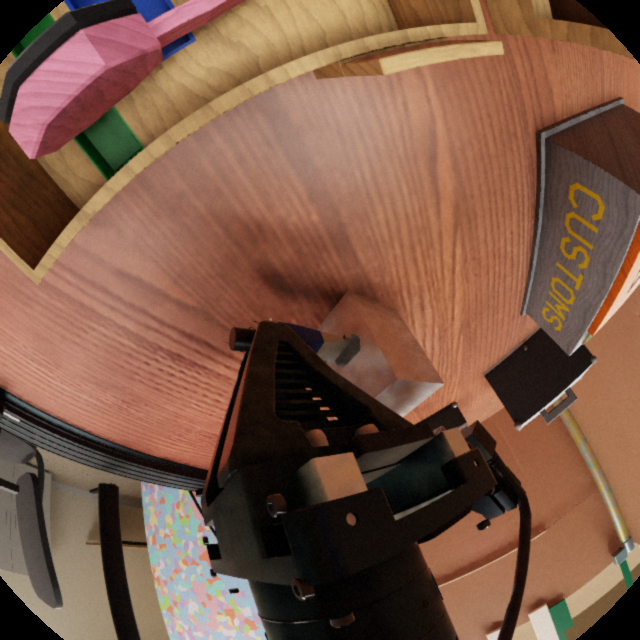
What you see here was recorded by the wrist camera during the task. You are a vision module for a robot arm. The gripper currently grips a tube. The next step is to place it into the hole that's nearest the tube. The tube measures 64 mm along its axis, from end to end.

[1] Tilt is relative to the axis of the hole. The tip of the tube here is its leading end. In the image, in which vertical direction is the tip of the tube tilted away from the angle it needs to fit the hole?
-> Up
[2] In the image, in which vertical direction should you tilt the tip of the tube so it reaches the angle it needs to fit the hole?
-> Down
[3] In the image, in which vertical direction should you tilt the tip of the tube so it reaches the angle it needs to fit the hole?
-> Down
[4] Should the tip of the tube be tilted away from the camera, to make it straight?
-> Yes
